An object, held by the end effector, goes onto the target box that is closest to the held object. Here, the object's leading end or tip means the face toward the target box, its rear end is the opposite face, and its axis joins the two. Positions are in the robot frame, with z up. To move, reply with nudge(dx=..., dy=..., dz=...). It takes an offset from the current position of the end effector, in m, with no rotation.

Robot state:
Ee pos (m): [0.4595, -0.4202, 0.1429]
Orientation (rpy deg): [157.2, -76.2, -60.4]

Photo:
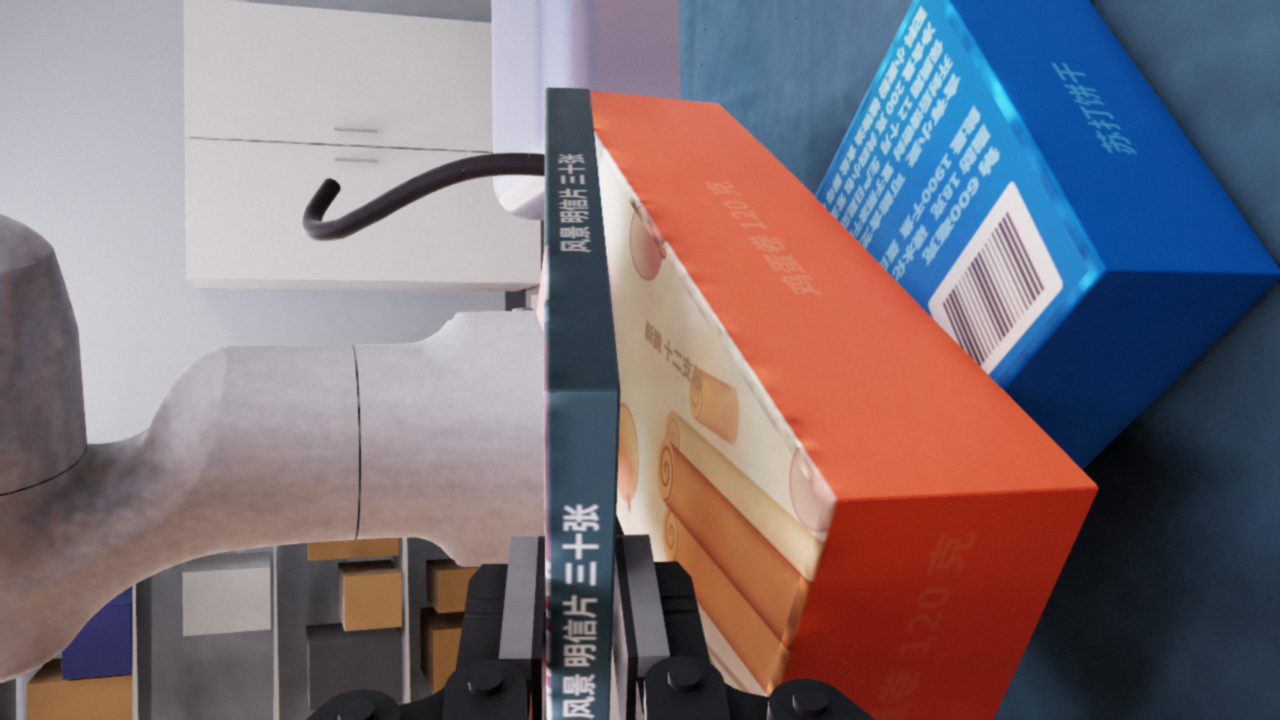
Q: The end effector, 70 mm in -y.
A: nudge(dx=0.0000, dy=-0.0700, dz=0.0000)
